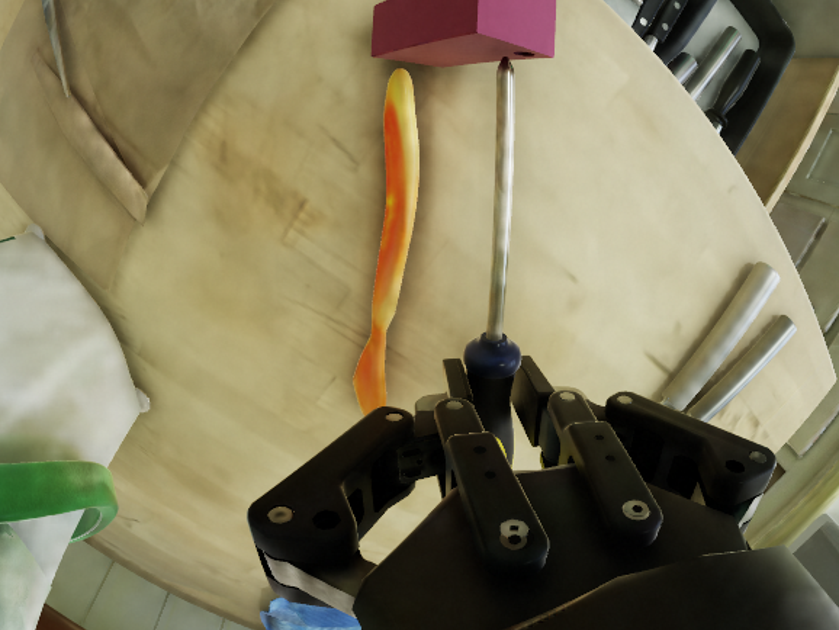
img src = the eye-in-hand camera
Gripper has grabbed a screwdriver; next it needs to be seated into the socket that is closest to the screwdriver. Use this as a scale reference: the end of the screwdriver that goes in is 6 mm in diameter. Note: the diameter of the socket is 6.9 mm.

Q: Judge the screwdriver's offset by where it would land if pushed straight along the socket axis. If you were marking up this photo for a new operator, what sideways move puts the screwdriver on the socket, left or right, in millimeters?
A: Right, 6.0 mm
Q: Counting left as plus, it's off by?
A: 6.0 mm
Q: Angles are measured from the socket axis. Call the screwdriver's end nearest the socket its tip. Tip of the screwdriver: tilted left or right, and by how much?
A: Left by 3.4°
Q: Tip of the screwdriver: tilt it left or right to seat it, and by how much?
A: Right by 3.4°
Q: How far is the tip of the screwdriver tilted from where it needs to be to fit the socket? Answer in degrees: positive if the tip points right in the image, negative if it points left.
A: -3.4°
